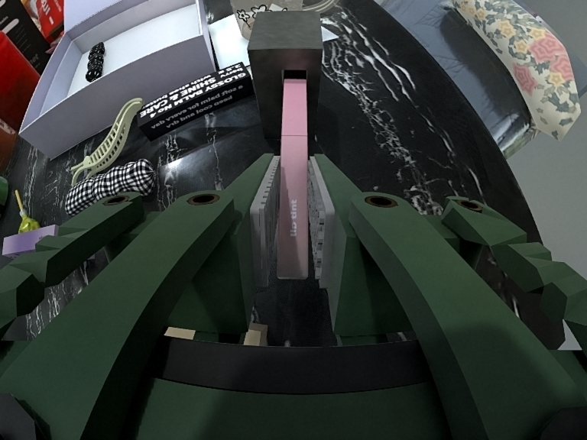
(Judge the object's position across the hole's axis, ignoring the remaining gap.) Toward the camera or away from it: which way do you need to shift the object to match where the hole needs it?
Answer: Toward
